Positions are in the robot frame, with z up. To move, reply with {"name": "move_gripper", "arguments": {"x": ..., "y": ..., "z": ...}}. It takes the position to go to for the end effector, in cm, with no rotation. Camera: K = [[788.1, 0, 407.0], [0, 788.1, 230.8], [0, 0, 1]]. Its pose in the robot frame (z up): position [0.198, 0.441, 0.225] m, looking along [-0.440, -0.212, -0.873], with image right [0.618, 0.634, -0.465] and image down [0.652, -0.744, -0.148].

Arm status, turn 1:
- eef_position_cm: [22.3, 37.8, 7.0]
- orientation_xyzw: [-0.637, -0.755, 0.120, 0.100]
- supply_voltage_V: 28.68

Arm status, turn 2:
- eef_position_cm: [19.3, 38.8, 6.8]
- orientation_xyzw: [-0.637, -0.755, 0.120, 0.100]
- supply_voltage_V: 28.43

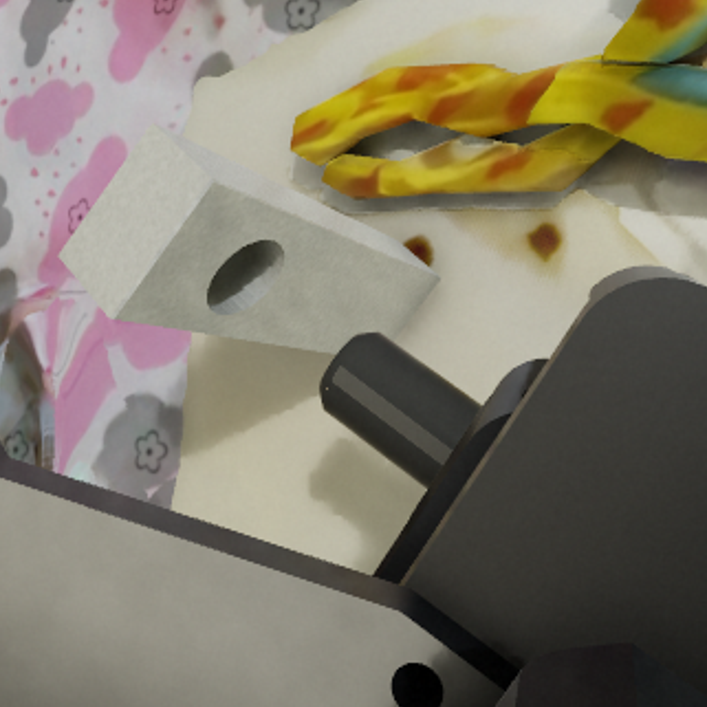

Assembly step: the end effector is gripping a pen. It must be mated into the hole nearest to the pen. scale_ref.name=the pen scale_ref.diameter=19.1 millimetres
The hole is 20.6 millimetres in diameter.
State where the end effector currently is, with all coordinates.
[19.3, 38.8, 6.8]

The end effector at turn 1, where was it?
[22.3, 37.8, 7.0]

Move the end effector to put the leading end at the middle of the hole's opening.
{"name": "move_gripper", "arguments": {"x": 16.3, "y": 38.3, "z": 6.8}}

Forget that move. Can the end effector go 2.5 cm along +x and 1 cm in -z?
{"name": "move_gripper", "arguments": {"x": 21.8, "y": 38.8, "z": 5.8}}
